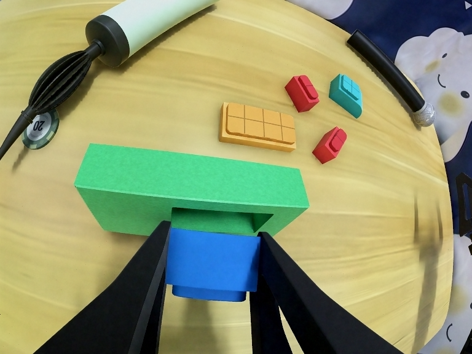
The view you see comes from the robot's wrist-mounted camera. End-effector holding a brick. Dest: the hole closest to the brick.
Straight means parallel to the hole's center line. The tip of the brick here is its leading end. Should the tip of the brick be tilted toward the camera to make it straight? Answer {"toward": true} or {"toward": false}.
{"toward": false}
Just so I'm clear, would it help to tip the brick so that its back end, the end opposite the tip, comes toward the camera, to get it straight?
Yes
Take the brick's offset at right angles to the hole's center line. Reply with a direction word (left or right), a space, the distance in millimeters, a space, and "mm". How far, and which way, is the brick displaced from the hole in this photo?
left 2.1 mm
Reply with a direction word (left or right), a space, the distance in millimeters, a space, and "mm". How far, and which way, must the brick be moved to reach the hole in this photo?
right 2.1 mm
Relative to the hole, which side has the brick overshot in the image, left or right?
Left
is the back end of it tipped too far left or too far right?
left
